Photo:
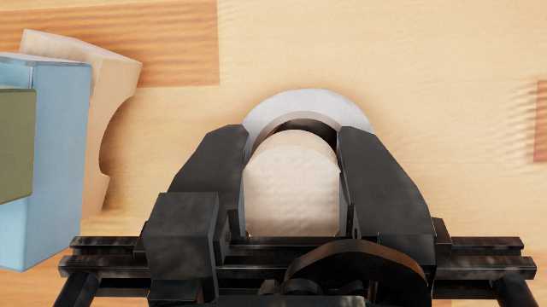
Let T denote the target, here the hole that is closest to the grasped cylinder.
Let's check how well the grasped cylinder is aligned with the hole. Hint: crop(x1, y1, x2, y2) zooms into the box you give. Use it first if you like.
crop(170, 70, 370, 270)
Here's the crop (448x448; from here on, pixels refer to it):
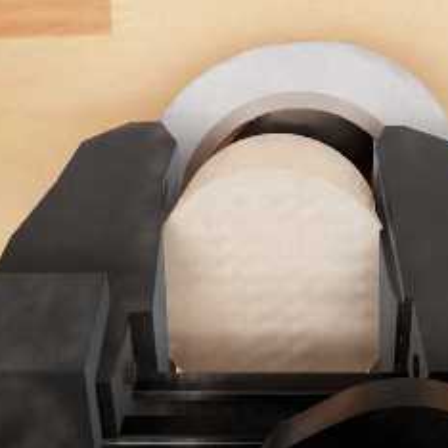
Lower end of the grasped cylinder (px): (278, 233)
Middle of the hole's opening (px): (299, 215)
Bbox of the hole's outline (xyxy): [194, 108, 408, 319]
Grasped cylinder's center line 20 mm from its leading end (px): (273, 266)
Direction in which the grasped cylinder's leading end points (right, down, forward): [0.07, -0.16, 0.99]
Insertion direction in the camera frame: [0.17, -0.14, 0.98]
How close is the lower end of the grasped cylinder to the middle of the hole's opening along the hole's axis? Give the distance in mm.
Hard to tell when looking along the axis: probably 0 to 15 mm. A side view would help.
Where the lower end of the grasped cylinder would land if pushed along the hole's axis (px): (279, 231)
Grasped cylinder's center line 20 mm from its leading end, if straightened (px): (258, 263)
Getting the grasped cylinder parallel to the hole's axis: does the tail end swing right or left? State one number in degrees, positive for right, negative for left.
-5
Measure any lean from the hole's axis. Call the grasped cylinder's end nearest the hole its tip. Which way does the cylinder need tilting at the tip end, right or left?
Right
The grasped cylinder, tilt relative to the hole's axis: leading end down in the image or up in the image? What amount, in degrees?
1° up
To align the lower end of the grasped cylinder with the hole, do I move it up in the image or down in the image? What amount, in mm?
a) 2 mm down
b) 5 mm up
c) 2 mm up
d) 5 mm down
c
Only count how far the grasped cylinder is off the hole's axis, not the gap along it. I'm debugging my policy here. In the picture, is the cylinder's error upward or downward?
Downward
